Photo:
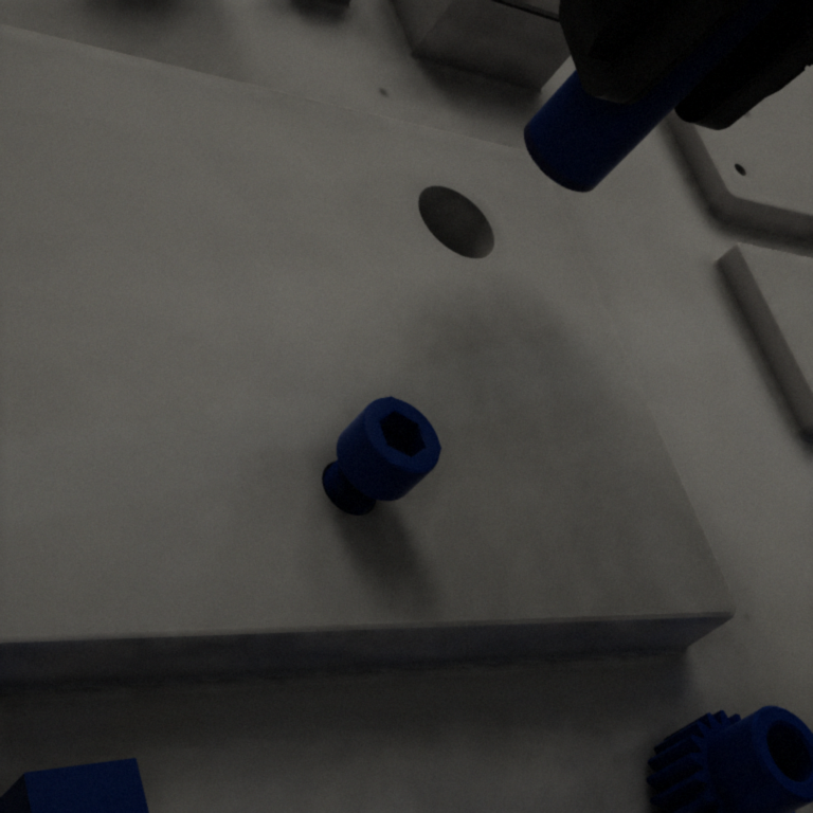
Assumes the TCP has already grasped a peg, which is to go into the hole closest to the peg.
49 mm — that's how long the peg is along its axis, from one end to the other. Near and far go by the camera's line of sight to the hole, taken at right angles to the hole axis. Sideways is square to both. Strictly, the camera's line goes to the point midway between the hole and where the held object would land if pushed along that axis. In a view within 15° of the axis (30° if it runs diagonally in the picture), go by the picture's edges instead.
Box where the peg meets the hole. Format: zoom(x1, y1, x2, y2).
zoom(430, 60, 710, 340)
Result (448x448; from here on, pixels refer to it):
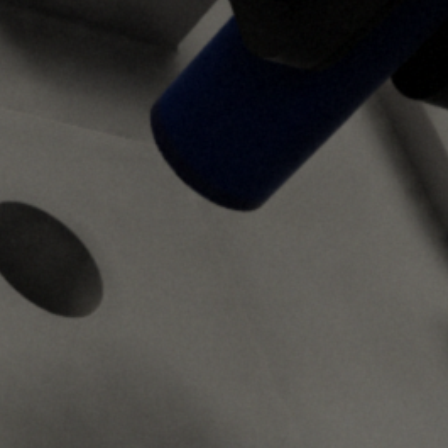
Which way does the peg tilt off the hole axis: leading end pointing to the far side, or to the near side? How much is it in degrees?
1° to the far side
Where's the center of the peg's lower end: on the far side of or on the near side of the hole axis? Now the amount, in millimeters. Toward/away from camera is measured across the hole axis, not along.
0.3 mm to the near side
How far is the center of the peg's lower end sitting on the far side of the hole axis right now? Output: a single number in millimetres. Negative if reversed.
-0.3
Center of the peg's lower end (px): (207,155)
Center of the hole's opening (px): (43,258)
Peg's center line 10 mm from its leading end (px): (265,93)
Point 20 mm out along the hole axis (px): (146,143)
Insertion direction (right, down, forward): [-0.54, 0.54, 0.64]
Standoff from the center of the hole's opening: 24.2 mm
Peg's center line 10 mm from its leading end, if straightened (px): (265,92)
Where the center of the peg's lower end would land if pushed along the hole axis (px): (79,293)
